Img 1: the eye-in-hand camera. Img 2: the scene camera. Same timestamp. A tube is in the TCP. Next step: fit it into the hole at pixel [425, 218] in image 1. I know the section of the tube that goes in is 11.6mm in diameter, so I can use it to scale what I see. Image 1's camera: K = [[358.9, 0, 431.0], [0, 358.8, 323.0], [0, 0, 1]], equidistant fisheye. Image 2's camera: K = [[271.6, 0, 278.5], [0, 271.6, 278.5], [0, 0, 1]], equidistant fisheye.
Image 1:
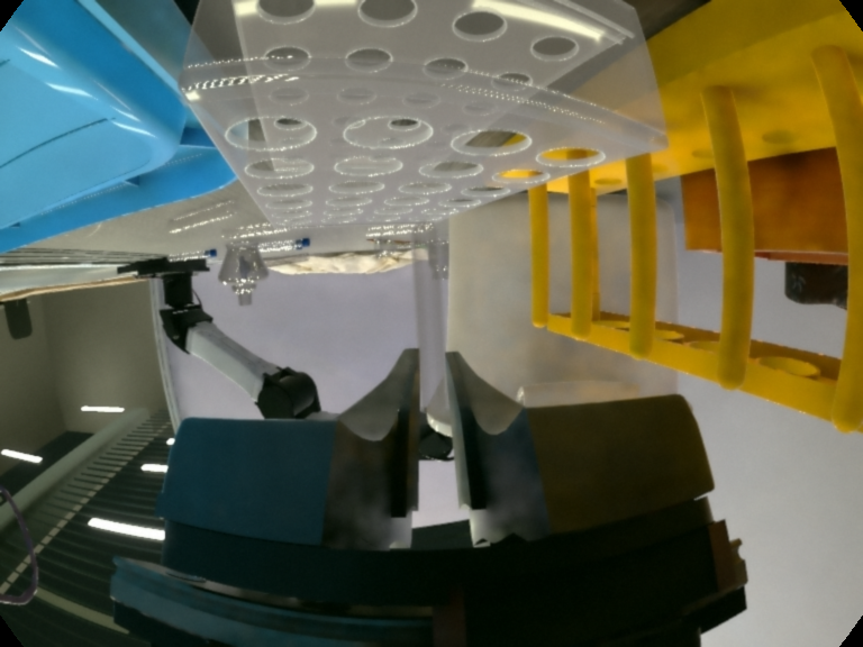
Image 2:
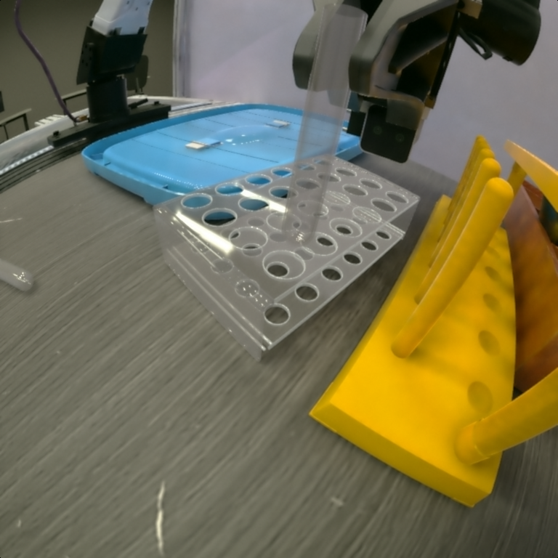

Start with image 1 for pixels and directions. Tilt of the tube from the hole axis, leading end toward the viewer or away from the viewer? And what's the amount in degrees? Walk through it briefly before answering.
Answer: If it were straight, the tube would be seen about 82° from end-on
It's seen about 76° from end-on
Its rear end leans 82 - 76 = 6° toward the viewer, so its leading end points away from the viewer
=> 6° away

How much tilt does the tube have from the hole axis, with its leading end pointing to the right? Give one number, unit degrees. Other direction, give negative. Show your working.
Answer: Leading end at (424, 221)
50 mm back along its center line: (430, 342)
If it were straight, that would be at (429, 340)
The difference has a component of 1.7 px to the right
At about 2.42 px/mm, that's 1.7 / 2.42 = 0.7 mm
Its rear end leans asin(0.7 / 50) = 1° that way, so its leading end points to the left
=> -1

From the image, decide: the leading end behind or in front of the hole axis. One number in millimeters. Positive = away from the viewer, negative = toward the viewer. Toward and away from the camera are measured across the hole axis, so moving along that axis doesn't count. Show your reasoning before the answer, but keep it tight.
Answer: Image 1: leading end at (424, 221), hole at (425, 218)
Image 2: leading end at (295, 243), hole at (284, 263)
Let g be the gap along the axis, d the offset away from image 1's camera, and s the offset to the right in image 1
s ≈ -0.4 mm
In image 1 it looks 0.9 mm out along the axis: 0.99 g + 0.14 d = 0.9
In image 2 it looks 7.5 mm out along the axis: 0.75 g - 0.62 d - 0.23 s = 7.5
Solving: g = 2.2 mm, d = -9.3 mm
=> -9.3

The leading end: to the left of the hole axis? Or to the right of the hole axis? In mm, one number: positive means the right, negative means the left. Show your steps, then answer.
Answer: Leading end at (424, 221), hole at (425, 218)
Gap along the axis ≈ 2.2 mm
Pushed straight in, it lands at (424, 215)
Its miss has a component of 0.9 px to the left
Scale that way ≈ 2.36 px/mm
Offset = 0.9 / 2.36 = 0.4 mm
=> -0.4
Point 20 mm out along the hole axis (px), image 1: (426, 264)
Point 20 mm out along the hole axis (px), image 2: (291, 212)
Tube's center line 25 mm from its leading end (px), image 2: (310, 177)
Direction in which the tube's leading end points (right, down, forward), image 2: [-0.15, 0.76, 0.63]
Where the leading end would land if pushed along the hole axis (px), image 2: (294, 248)

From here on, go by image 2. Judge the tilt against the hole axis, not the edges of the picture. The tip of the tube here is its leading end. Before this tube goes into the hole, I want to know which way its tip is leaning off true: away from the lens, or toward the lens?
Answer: Toward the lens

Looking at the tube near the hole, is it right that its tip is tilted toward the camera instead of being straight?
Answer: Yes
